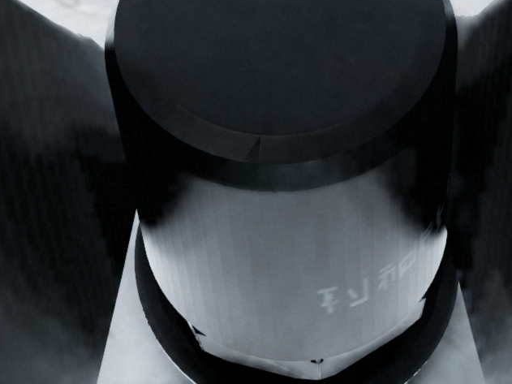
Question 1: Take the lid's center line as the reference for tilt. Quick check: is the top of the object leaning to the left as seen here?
Yes.
